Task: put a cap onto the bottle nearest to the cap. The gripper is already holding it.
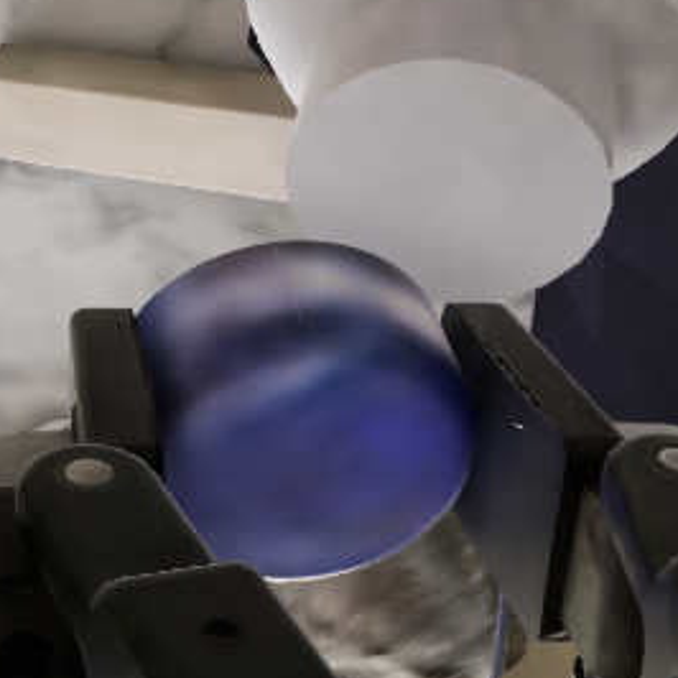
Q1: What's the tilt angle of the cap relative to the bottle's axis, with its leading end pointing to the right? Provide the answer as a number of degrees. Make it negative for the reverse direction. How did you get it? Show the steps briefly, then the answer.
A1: Leading end at (275, 371)
10 mm back along its center line: (289, 431)
If it were straight, that would be at (257, 434)
The difference has a component of 30.1 px to the right
At about 9.13 px/mm, that's 30.1 / 9.13 = 3.3 mm
Its tail end leans asin(3.3 / 10) = 19° that way, so its leading end points to the left
So: -19
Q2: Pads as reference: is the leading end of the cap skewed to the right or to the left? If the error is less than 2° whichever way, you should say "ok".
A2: ok
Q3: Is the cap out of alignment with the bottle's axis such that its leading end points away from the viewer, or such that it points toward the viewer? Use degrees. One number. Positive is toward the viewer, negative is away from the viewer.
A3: -7
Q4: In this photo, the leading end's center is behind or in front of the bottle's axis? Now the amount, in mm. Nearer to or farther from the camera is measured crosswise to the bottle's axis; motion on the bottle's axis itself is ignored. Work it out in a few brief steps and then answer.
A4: Leading end at (275, 371), bottle at (439, 190)
Gap along the axis ≈ 16.5 mm
Pushed straight on, it lands at (301, 276)
Its miss has a component of 112.9 px away from the viewer
Scale that way ≈ 6.27 px/mm
Offset = 112.9 / 6.27 = 18.0 mm
So: behind, 18.0 mm
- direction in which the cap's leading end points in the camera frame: [-0.01, -0.62, 0.79]
